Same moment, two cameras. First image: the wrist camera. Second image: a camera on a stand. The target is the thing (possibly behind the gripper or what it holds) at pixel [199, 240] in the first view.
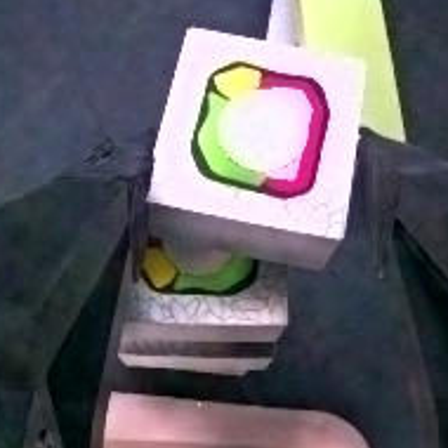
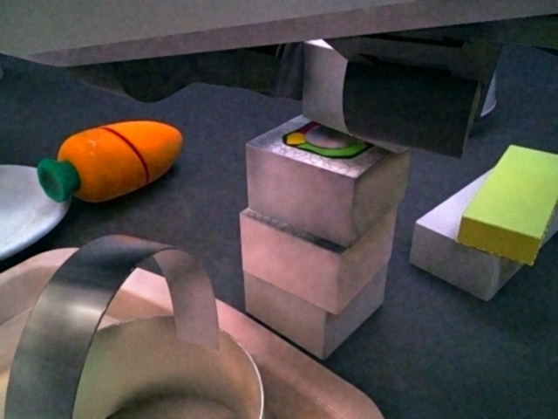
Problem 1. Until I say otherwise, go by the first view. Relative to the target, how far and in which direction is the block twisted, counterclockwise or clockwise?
It's twisted 11° clockwise.
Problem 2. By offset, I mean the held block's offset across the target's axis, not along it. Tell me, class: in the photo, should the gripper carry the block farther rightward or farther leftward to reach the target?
It should carry it farther leftward.
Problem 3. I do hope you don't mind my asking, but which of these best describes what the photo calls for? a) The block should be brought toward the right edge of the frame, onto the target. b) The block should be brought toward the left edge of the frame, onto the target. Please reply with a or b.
b
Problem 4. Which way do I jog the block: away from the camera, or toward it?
toward
